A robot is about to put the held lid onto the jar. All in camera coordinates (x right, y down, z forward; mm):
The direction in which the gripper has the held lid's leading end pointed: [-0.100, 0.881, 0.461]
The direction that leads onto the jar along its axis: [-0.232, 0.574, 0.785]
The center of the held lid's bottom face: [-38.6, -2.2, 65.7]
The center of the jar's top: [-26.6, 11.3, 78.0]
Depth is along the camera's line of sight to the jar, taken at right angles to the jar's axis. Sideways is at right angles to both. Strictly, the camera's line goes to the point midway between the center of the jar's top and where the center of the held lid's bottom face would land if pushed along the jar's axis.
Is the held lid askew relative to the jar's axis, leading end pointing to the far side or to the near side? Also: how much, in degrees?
Near side, 27°
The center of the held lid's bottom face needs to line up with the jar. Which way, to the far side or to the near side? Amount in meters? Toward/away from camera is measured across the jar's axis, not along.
Near side, 0.010 m
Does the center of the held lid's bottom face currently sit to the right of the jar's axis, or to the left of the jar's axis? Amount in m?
Left, 0.013 m
